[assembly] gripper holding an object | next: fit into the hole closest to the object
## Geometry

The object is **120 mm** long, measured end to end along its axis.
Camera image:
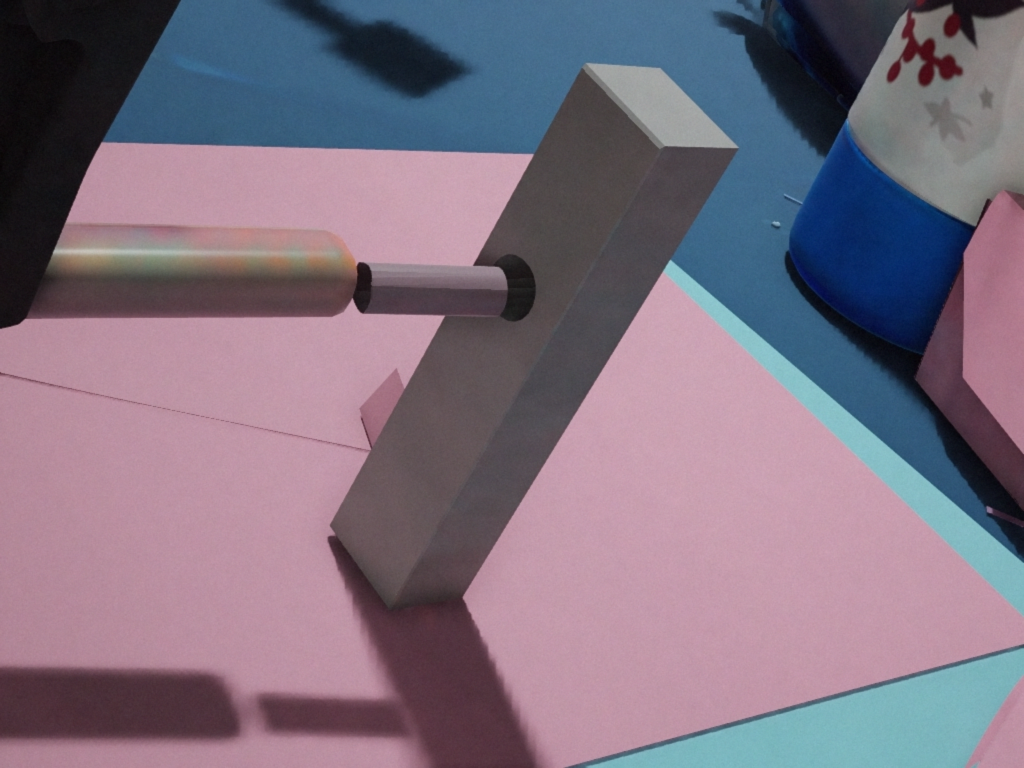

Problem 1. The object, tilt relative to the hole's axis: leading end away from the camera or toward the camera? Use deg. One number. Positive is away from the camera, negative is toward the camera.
-14

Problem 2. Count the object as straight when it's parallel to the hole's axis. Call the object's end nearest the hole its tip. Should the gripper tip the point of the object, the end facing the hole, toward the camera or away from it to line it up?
Away from it
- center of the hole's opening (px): (511, 287)
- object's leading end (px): (496, 291)
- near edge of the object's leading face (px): (509, 291)
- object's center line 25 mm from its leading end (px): (368, 291)
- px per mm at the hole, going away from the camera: 3.9
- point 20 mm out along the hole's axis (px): (427, 291)
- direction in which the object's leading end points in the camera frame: [0.86, -0.02, 0.50]
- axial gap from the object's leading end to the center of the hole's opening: 4 mm
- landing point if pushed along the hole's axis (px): (512, 291)
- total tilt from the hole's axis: 14 degrees
